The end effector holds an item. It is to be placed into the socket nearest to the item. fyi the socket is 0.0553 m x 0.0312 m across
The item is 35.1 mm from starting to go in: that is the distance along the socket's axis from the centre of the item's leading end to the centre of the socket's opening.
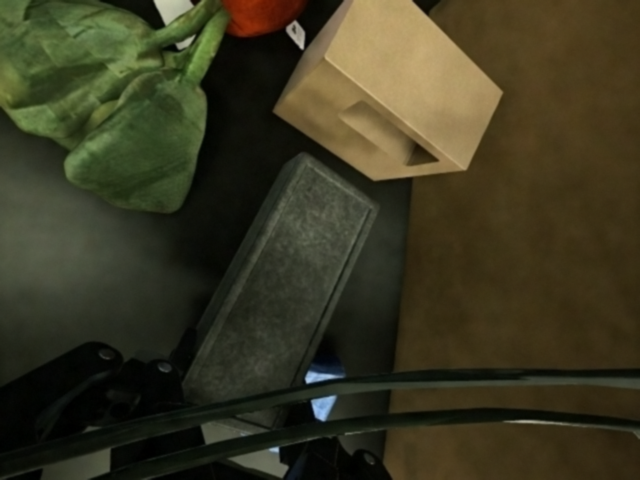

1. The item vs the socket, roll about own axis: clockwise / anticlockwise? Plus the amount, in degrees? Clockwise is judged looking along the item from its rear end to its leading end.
Clockwise, 0.4°
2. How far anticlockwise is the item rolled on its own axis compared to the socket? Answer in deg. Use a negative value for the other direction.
-0.4
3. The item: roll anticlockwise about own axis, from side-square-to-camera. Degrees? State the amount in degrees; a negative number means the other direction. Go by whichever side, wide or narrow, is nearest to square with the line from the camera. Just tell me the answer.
-20.3
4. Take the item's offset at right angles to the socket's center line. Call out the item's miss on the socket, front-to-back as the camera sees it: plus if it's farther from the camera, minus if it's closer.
+4.3 mm
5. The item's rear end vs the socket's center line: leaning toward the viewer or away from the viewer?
Toward
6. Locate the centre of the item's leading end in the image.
x=332, y=182
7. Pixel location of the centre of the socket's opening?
x=387, y=137
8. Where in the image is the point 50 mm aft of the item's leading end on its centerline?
x=293, y=263
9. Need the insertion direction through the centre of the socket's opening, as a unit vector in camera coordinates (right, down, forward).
[0.45, -0.89, 0.08]
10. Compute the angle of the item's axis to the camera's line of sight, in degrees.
67.3°
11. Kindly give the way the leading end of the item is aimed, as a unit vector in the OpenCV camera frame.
[0.42, -0.88, 0.23]
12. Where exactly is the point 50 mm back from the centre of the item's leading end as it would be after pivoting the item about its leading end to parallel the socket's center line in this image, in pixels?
x=291, y=263
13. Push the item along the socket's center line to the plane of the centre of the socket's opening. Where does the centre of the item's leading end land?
x=360, y=128
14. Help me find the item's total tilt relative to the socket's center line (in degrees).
8.5°
